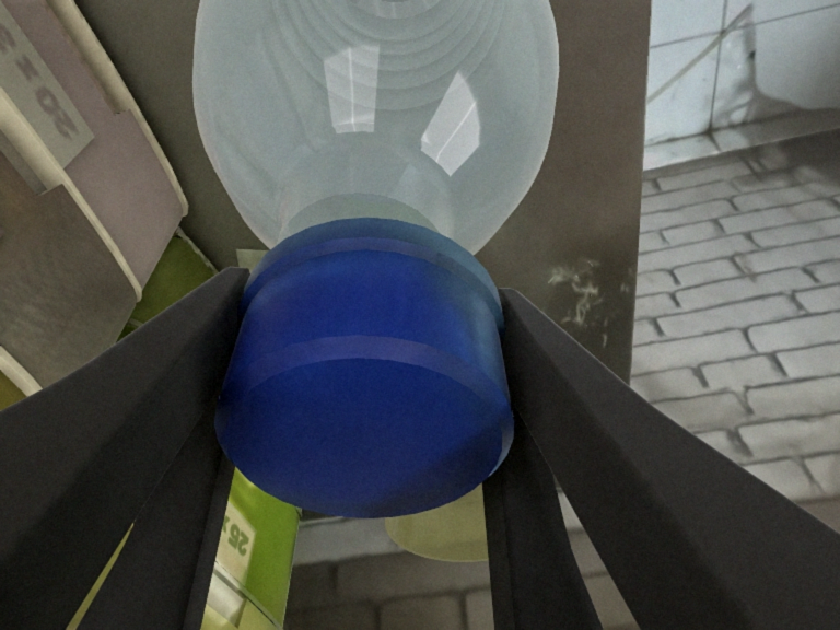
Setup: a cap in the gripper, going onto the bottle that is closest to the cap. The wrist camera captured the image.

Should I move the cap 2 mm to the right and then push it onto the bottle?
No. That move goes the wrong way. Move the cap 2 mm to the left. Then guide it straight on.
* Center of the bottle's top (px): [363, 270]
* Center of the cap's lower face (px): [373, 327]
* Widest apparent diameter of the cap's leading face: 260 px
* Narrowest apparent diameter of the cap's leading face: 189 px
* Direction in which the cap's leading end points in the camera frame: [-0.02, -0.68, 0.74]

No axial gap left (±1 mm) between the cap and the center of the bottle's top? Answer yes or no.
No
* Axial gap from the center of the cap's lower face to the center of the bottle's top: 10 mm
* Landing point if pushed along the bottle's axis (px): [376, 280]
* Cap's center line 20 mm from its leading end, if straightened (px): [365, 450]
